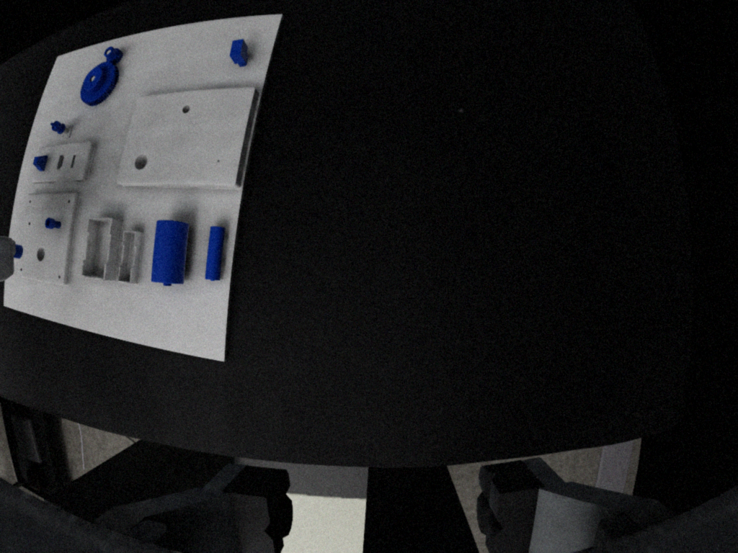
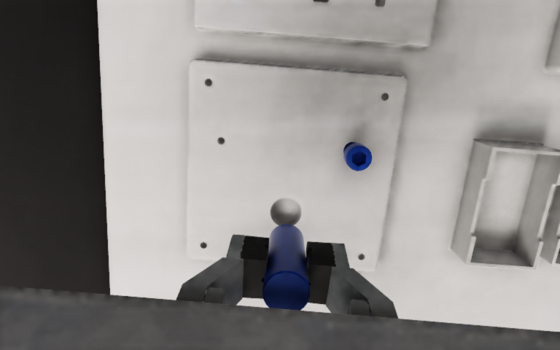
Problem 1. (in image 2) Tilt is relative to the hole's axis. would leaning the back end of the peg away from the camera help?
yes
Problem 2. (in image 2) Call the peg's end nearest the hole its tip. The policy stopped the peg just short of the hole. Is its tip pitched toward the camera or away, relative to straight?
Its tip is pitched away from the camera.
